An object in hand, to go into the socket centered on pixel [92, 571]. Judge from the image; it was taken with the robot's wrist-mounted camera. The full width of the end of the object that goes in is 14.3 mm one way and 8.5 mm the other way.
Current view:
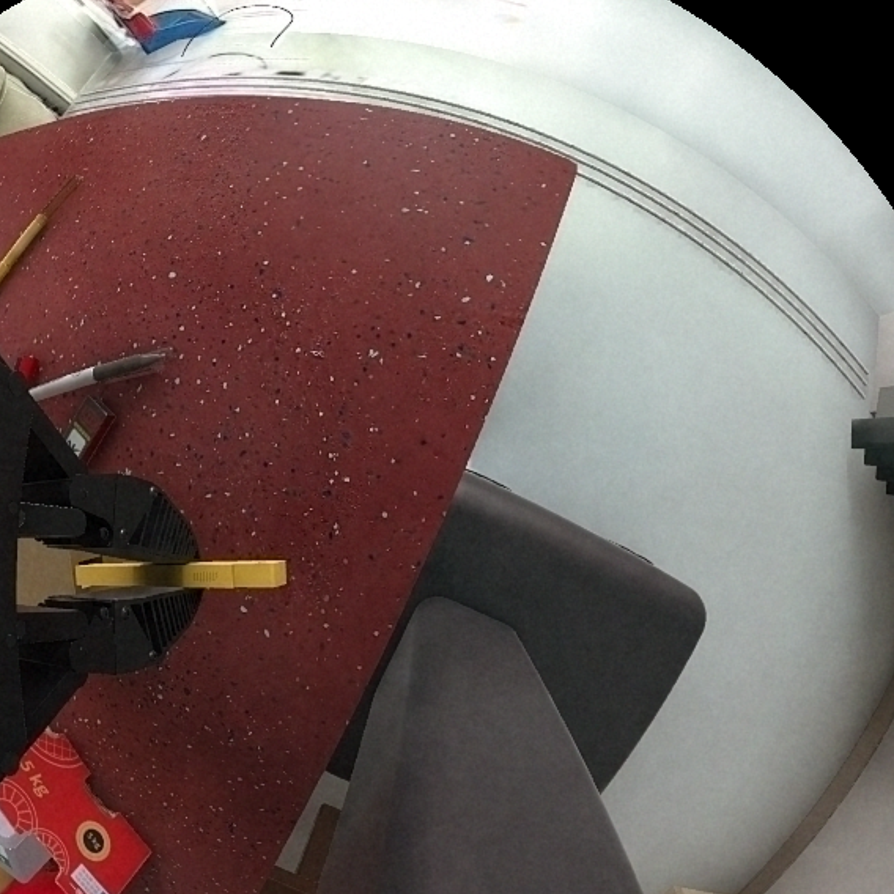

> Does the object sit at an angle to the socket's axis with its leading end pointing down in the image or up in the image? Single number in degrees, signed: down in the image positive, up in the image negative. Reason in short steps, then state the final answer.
Leading end at (86, 574)
50 mm back along its center line: (164, 574)
If it were straight, that would be at (171, 571)
The difference has a component of 2.0 px down in the image
At about 2.42 px/mm, that's 2.0 / 2.42 = 0.8 mm
Its tail end leans asin(0.8 / 50) = 1° that way, so its leading end points up in the image
Answer: -1
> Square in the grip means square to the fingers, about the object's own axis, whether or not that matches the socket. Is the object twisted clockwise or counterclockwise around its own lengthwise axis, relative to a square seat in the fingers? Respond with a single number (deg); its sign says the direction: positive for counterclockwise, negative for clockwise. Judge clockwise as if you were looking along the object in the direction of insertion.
7
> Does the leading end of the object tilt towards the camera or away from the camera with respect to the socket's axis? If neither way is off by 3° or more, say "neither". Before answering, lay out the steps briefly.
Leading end at (86, 574)
50 mm back along its center line: (164, 574)
If it were straight, that would be at (171, 571)
The difference has a component of 6.3 px towards the camera
At about 1.28 px/mm, that's 6.3 / 1.28 = 4.9 mm
Its tail end leans asin(4.9 / 50) = 6° that way, so its leading end points away from the camera
Answer: Away
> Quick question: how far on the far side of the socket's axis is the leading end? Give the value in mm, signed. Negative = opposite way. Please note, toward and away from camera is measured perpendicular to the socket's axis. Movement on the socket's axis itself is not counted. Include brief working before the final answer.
Leading end at (86, 574), socket at (92, 571)
Gap along the axis ≈ 7.5 mm
Pushed straight in, it lands at (75, 574)
Its miss has a component of 17.0 px towards the camera
Scale that way ≈ 1.33 px/mm
Offset = 17.0 / 1.33 = 12.8 mm
Answer: -12.8
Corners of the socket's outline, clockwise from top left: (78, 562), (102, 555), (105, 580), (82, 588)
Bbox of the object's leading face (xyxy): [74, 563, 97, 584]
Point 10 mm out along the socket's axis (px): (106, 571)
